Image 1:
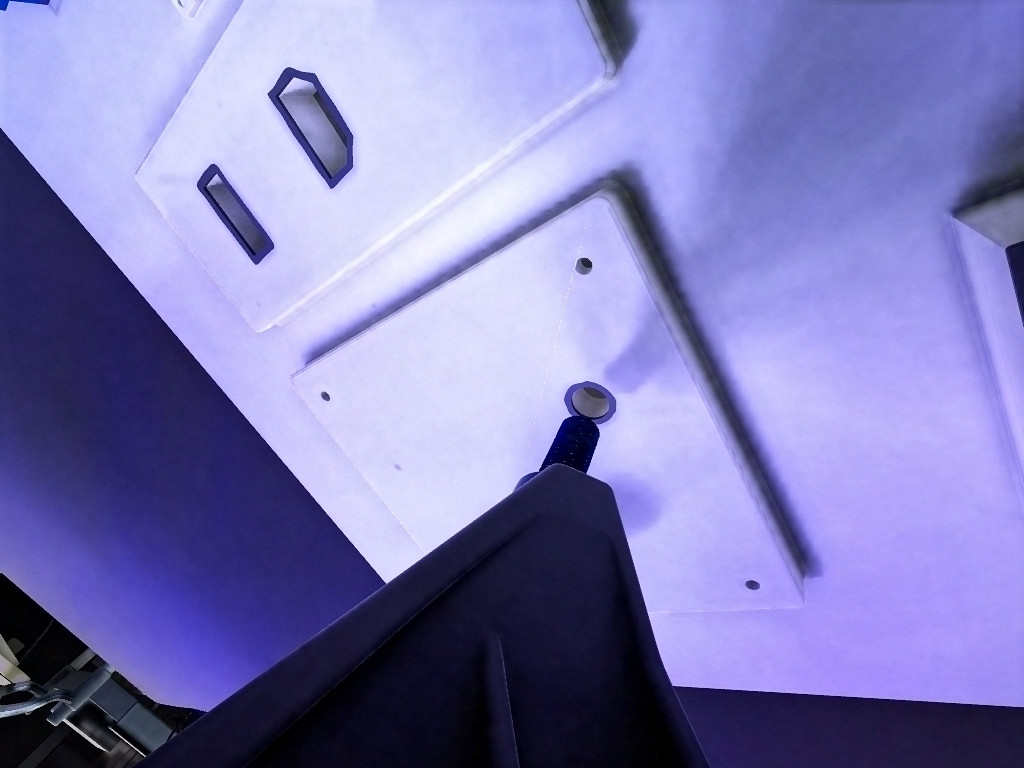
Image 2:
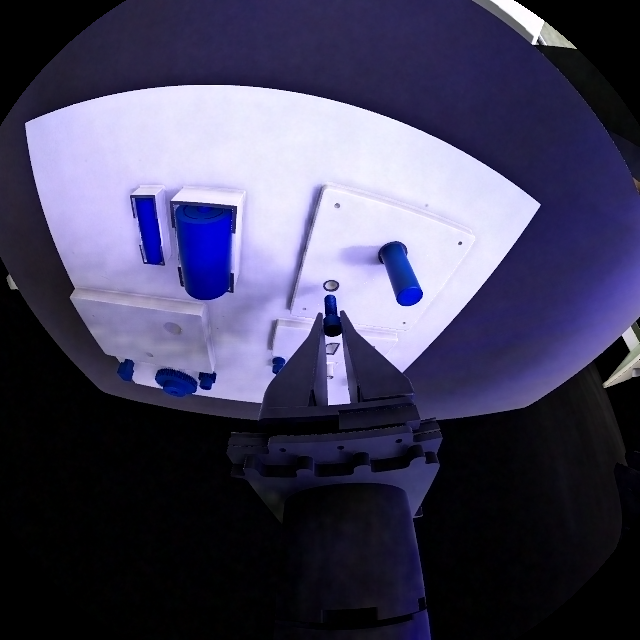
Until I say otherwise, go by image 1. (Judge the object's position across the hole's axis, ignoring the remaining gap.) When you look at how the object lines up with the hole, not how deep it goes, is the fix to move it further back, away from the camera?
Yes
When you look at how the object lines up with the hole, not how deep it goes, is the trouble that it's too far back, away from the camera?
No
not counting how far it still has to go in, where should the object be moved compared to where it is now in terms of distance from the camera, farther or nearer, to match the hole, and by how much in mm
farther, 2 mm
